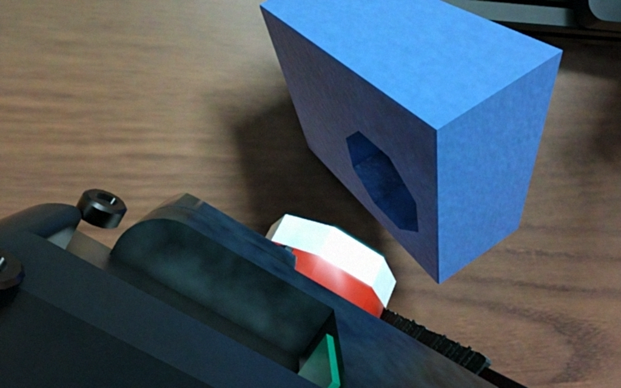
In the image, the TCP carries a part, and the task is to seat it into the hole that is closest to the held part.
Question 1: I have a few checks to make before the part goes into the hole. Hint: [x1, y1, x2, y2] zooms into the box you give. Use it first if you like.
[200, 48, 540, 388]
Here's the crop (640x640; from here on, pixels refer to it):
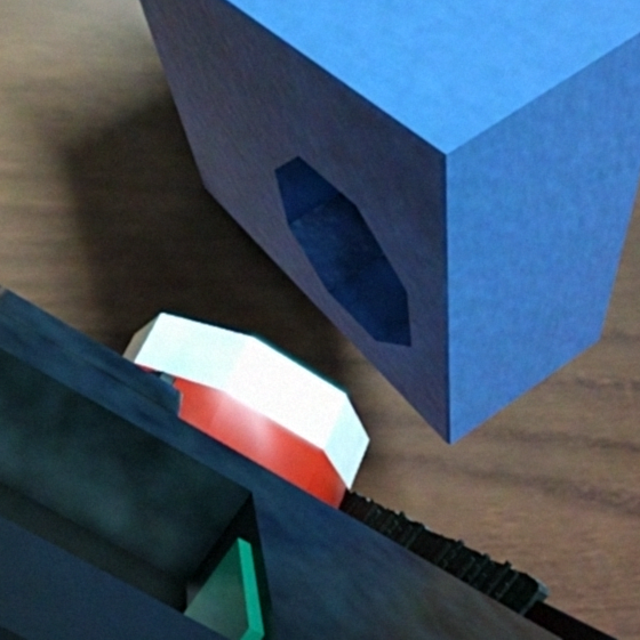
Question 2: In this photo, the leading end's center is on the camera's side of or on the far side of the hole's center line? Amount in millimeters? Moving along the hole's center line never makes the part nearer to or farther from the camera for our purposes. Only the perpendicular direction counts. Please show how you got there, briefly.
Leading end at (248, 383), hole at (339, 254)
Gap along the axis ≈ 30.6 mm
Pushed straight in, it lands at (393, 288)
Its miss has a component of 24.9 px towards the camera
Scale that way ≈ 1.78 px/mm
Offset = 24.9 / 1.78 = 14.0 mm
=> Camera's side, 14.0 mm
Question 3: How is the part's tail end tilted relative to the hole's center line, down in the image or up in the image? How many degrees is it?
Down, 29 deg
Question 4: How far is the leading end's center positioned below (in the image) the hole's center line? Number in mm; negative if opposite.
+10.6
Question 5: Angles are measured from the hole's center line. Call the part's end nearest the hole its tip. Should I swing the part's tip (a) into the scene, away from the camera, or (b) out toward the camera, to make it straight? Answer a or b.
b
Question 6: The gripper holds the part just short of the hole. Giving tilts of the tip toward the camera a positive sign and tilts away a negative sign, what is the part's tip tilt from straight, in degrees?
-14°
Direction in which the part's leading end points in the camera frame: [0.43, -0.81, 0.39]
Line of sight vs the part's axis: 73 deg
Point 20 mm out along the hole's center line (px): (254, 308)
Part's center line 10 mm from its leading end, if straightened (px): (199, 416)
